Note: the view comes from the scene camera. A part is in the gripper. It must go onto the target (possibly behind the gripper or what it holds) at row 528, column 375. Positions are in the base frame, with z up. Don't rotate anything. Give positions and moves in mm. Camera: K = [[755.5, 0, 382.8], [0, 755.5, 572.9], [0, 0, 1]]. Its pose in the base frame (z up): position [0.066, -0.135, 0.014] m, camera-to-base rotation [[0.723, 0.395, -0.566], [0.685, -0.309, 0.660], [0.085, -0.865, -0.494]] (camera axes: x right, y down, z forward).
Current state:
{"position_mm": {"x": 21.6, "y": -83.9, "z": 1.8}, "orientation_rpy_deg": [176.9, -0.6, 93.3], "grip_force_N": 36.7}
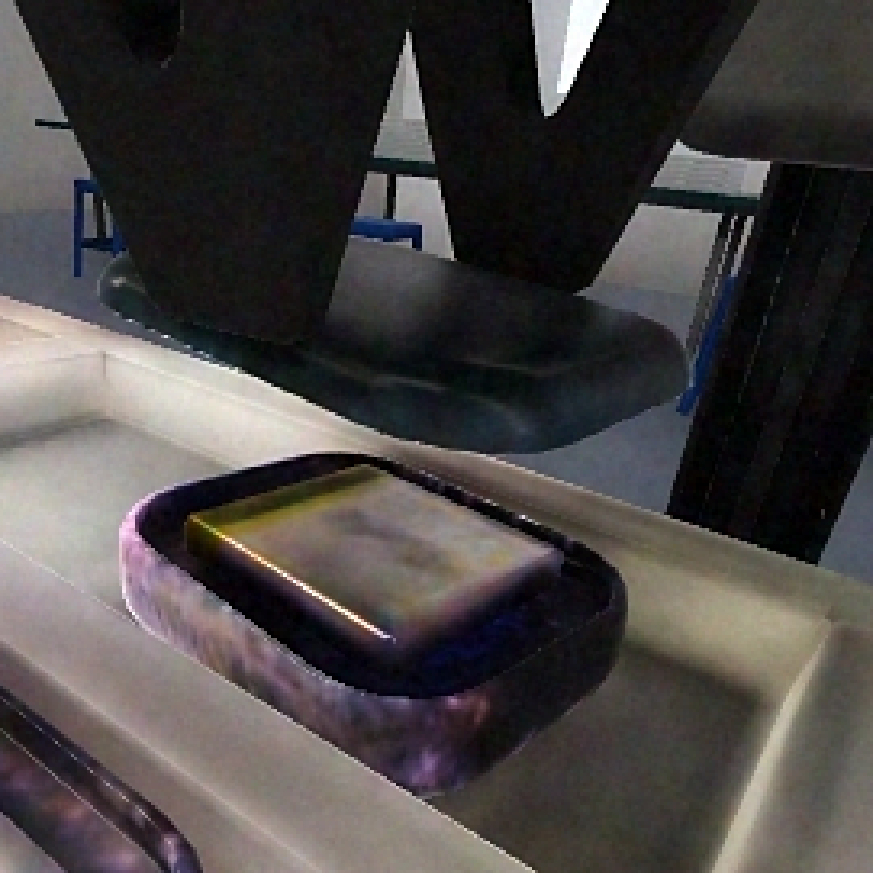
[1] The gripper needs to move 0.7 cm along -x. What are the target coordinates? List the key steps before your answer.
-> Now at {"x": 21.6, "y": -83.9, "z": 1.8}
Move by {"x": -7.0, "y": 0.0, "z": 0.0}
x: 21.6 - 7.0 = 14.6
y: -83.9 + 0.0 = -83.9
z: 1.8 + 0.0 = 1.8
=> {"x": 14.6, "y": -83.9, "z": 1.8}

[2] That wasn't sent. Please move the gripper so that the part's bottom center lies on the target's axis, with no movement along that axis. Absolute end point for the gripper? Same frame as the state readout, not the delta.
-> {"x": 21.5, "y": -84.0, "z": 1.8}

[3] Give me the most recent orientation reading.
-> [176.9, -0.6, 93.3]
